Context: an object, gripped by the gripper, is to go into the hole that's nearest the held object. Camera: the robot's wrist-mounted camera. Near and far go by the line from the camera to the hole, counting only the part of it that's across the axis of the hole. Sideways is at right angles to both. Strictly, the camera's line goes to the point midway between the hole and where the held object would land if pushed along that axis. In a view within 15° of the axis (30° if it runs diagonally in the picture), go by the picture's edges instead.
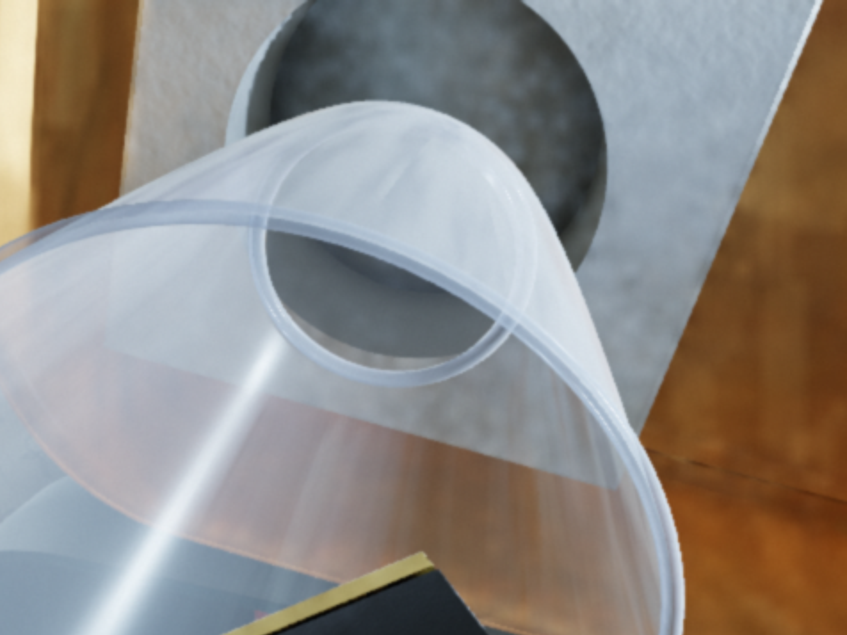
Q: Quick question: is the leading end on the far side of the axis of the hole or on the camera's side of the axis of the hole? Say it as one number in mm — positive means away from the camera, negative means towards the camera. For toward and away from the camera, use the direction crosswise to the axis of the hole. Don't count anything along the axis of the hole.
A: +8.8

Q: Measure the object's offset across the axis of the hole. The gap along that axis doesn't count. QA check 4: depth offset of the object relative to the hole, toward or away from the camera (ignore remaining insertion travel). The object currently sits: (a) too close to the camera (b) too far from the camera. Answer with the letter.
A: b

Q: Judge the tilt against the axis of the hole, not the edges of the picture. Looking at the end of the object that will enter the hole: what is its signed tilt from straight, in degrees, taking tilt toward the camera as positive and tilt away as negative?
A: 3°

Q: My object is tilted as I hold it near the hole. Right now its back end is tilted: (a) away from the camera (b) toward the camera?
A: a

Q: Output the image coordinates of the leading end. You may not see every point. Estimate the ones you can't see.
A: (390, 253)

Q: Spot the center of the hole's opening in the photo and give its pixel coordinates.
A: (410, 180)

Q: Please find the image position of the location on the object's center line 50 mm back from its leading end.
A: (336, 393)

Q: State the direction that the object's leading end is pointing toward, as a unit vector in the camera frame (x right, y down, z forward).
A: [0.18, -0.56, 0.81]

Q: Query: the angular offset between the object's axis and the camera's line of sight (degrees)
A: 23°

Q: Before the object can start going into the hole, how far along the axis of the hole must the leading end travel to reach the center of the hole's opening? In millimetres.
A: 12.9 mm

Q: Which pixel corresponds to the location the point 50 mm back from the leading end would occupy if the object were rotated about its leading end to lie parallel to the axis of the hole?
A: (337, 375)
